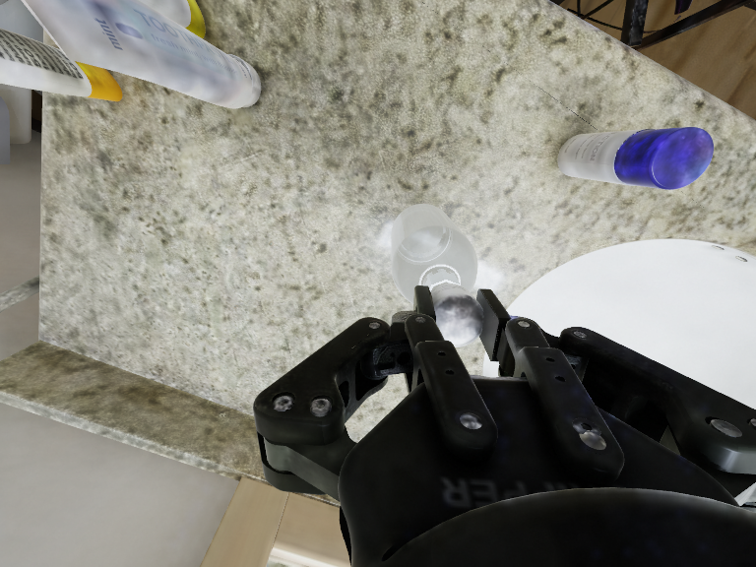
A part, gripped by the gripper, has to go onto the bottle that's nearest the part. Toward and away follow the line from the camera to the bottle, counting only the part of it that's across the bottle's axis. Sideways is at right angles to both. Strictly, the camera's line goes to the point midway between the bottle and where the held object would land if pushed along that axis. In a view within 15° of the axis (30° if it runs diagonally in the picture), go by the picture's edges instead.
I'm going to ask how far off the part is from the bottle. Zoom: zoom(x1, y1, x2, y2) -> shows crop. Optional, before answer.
zoom(390, 270, 490, 370)
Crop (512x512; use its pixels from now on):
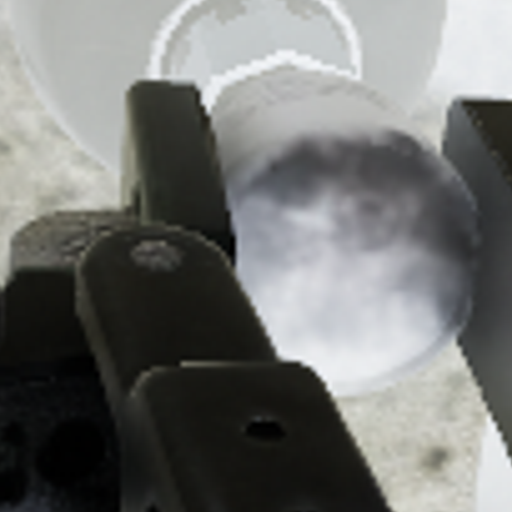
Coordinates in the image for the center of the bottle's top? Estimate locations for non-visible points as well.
[281, 142]
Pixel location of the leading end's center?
[302, 196]
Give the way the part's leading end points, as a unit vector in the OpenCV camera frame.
[0.06, -0.24, 0.97]
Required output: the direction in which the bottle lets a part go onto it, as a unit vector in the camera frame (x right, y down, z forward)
[0.04, -0.38, 0.93]
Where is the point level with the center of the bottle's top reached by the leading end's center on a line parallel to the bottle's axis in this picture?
[283, 143]
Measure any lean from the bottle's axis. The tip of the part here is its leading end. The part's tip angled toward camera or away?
away
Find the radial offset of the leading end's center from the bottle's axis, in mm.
0
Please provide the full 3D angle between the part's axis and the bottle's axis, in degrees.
8
